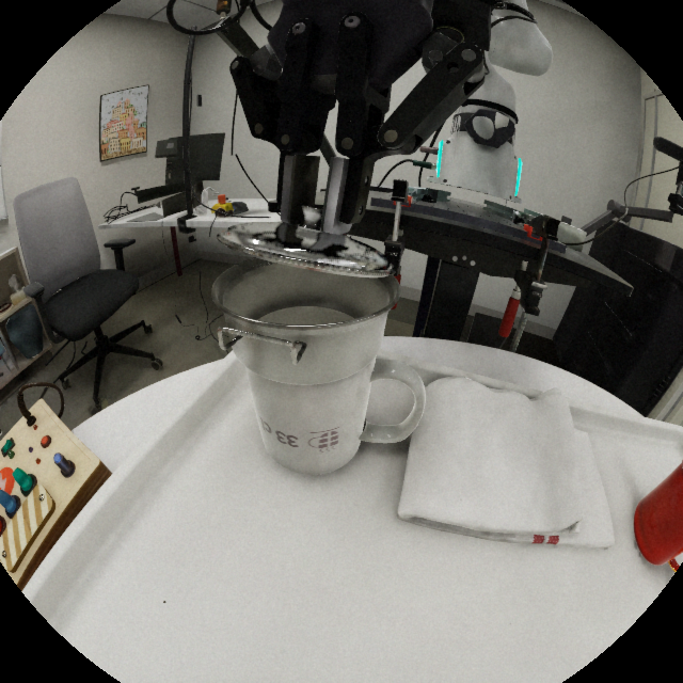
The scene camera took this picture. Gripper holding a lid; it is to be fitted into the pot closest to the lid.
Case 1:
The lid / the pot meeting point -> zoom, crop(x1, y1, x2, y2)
crop(140, 50, 510, 420)
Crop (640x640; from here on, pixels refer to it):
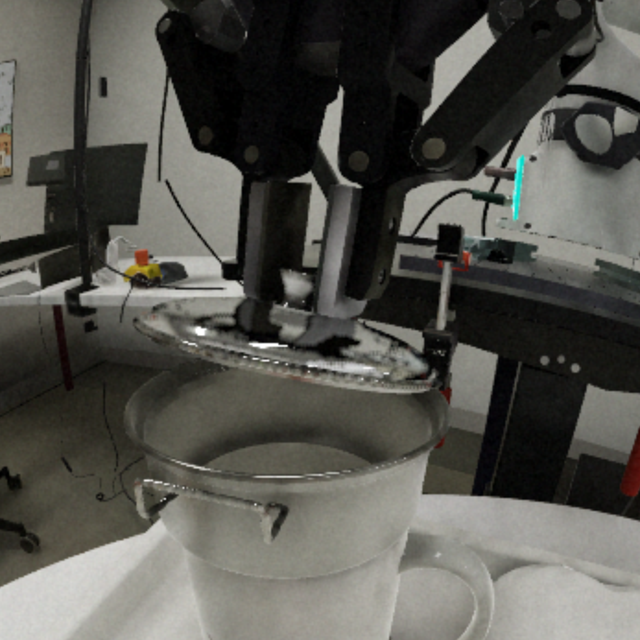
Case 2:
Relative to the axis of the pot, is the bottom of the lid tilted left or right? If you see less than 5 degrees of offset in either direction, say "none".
left
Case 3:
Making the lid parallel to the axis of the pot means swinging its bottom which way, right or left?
right
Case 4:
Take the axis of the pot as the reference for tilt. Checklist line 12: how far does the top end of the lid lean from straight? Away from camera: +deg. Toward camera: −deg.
8°
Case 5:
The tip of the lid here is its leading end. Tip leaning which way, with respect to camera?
Toward the camera.
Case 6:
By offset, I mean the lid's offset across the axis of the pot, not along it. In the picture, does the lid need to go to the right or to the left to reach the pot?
It needs to go to the right.
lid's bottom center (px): (284, 348)
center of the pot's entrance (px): (287, 392)
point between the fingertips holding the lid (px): (303, 303)
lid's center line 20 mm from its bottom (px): (299, 282)
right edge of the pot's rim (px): (438, 395)
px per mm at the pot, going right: 3.2
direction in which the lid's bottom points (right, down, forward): [-0.24, 0.88, 0.42]
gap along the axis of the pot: 14.3 mm
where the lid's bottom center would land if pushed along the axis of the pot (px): (284, 392)
